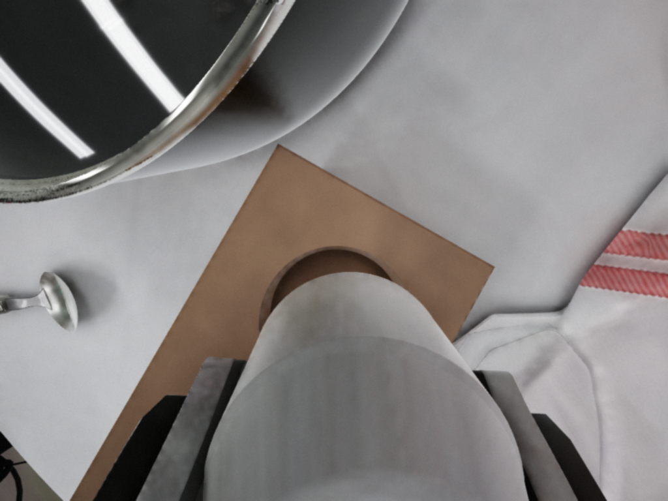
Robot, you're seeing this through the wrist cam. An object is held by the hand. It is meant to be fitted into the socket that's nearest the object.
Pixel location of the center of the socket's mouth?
[337, 324]
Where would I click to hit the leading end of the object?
[349, 365]
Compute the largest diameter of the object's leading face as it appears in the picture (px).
189
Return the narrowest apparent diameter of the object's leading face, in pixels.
185
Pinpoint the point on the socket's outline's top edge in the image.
[337, 245]
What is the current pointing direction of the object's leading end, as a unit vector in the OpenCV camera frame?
[0.00, -0.05, 1.00]
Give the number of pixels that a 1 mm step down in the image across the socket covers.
3.4
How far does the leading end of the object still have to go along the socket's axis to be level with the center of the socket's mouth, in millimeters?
Can't tell exactly when looking along the axis: about 25 to 39 mm. A look from the side would settle it.
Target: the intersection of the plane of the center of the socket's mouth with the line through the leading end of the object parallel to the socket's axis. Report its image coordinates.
[345, 345]
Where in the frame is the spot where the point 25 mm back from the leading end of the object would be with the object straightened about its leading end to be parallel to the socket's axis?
[355, 397]
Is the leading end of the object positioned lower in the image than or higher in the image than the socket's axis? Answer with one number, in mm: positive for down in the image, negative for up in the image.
6.2
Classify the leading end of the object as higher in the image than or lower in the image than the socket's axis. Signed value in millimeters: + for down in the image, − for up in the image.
6.2
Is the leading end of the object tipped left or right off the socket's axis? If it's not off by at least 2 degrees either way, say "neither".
neither
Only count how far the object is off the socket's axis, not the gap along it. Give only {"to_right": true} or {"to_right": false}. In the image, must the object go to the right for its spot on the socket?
{"to_right": false}
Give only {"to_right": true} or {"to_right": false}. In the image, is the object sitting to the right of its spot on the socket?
{"to_right": true}
